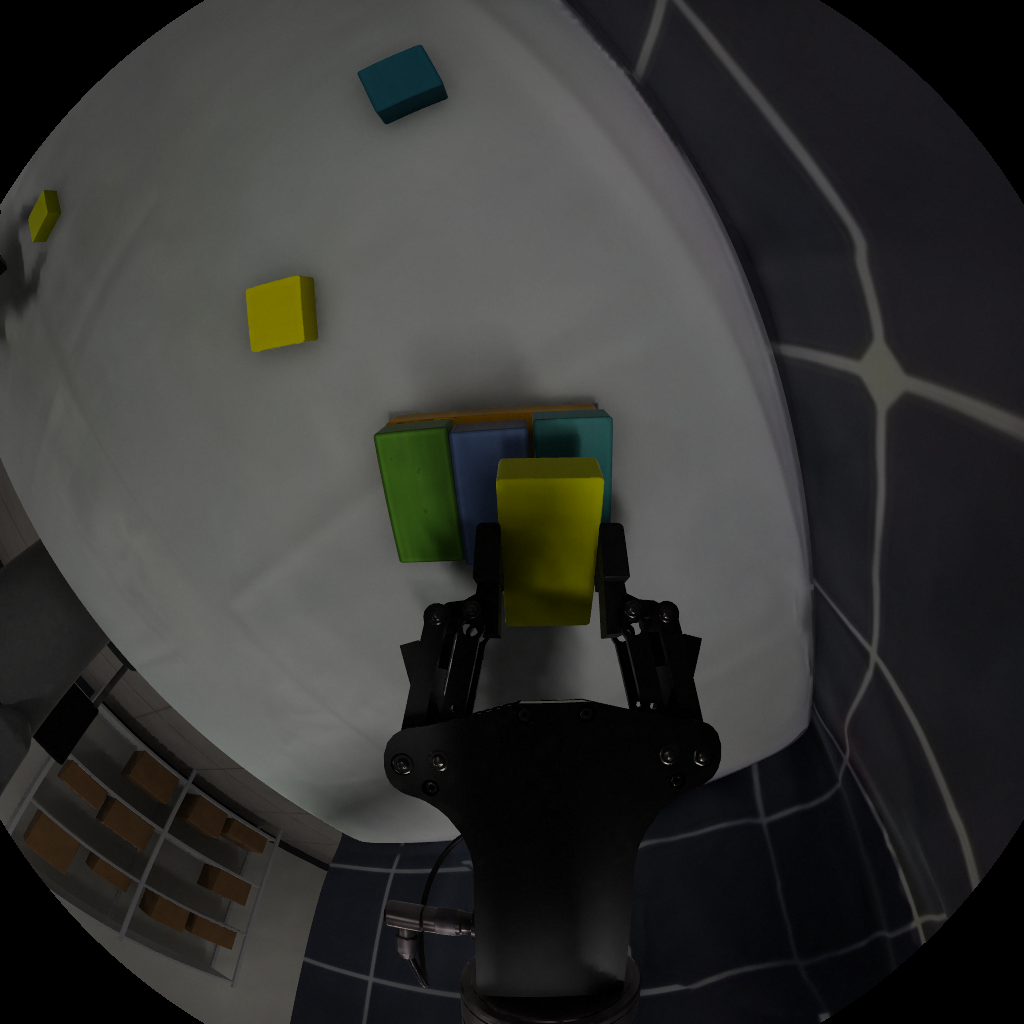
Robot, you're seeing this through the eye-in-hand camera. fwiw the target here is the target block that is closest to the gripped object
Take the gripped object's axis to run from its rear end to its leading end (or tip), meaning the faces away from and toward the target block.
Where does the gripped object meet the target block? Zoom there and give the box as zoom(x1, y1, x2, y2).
zoom(460, 340, 800, 680)
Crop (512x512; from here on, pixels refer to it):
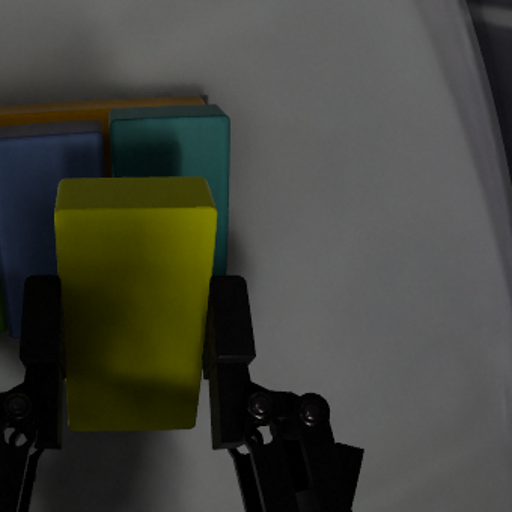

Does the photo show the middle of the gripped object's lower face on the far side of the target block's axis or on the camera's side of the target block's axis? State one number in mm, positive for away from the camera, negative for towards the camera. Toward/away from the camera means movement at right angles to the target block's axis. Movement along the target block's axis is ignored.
0.4

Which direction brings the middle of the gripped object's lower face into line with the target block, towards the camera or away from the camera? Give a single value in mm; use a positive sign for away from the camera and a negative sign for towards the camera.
-0.4

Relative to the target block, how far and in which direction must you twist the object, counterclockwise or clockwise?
Twist it 1.9° counterclockwise.

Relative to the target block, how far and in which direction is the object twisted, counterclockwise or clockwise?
It's twisted 1.9° clockwise.

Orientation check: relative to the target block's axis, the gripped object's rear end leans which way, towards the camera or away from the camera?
Away

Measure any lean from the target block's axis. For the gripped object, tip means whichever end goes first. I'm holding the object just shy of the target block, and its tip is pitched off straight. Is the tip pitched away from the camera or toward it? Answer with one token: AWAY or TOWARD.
TOWARD

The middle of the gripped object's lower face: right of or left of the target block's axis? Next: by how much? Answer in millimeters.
Right, 19.9 mm

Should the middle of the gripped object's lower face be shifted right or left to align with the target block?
Left

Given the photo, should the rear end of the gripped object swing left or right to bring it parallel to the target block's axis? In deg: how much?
Right, 0.9°

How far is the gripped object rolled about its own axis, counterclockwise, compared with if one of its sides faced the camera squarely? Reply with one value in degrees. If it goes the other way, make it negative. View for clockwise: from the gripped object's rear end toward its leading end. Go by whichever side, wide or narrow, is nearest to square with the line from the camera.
-3.7
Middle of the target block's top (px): (51, 243)
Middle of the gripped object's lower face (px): (132, 296)
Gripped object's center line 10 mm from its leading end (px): (133, 323)
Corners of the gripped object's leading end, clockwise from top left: (58, 177), (207, 175), (189, 390), (71, 392)
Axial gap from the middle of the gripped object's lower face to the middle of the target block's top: 28.0 mm
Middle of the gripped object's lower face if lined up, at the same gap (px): (45, 294)
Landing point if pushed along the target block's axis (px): (126, 245)
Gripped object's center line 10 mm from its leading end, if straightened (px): (134, 319)
